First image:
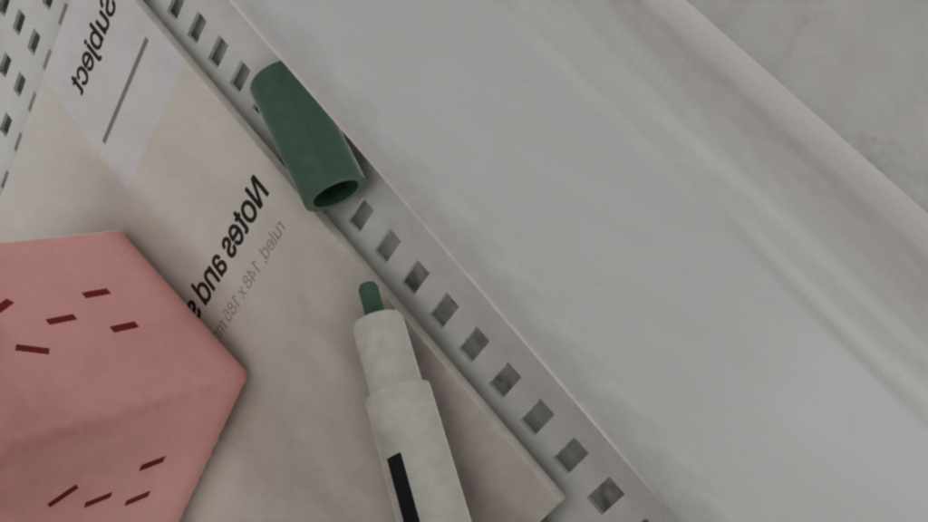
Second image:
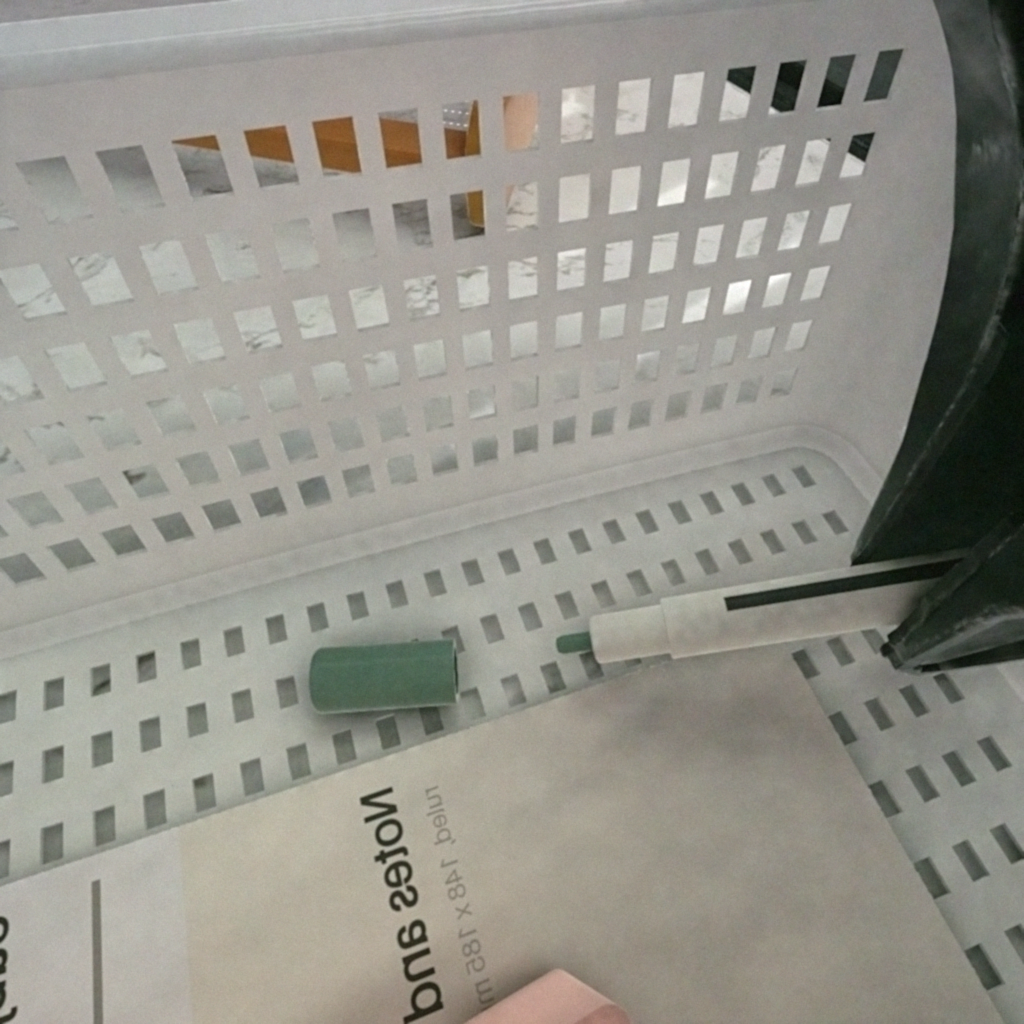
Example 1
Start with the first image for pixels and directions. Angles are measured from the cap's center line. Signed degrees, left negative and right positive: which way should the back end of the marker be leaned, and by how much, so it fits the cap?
+9.1°
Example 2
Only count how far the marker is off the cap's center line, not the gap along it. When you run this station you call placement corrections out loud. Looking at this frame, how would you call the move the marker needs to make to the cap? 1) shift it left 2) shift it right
2
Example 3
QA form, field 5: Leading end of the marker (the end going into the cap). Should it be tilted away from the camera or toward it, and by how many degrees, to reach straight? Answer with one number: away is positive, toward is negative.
-11.1°
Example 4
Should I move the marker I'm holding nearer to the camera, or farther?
I should move it farther.
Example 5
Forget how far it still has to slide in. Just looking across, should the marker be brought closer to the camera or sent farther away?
farther away
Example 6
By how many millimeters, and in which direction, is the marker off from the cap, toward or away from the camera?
6 mm toward the camera
